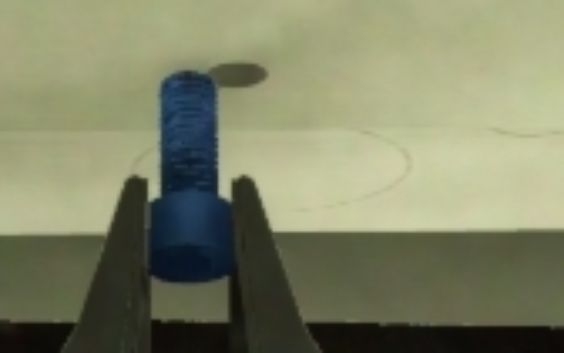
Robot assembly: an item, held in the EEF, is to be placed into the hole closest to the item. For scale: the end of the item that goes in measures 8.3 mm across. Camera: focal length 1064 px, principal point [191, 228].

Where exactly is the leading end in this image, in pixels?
[188, 87]
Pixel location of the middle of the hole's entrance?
[236, 76]
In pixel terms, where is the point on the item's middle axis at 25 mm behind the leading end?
[191, 242]
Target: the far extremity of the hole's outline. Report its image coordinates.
[236, 88]
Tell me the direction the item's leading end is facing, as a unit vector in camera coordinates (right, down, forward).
[-0.02, -0.89, 0.46]
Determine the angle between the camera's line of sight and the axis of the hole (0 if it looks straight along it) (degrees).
66 degrees
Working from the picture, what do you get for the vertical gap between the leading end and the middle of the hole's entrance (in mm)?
2 mm
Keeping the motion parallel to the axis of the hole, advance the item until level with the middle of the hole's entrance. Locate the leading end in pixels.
[188, 73]
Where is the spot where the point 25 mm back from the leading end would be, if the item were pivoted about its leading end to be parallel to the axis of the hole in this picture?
[189, 255]
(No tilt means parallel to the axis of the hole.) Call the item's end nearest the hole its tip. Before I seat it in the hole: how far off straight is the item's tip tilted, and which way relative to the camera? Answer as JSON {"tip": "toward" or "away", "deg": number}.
{"tip": "away", "deg": 12}
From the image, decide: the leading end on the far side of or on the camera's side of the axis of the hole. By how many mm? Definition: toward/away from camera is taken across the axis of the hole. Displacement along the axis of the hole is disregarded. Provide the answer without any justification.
camera's side, 1 mm
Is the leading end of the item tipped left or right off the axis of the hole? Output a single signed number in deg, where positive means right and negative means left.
-1
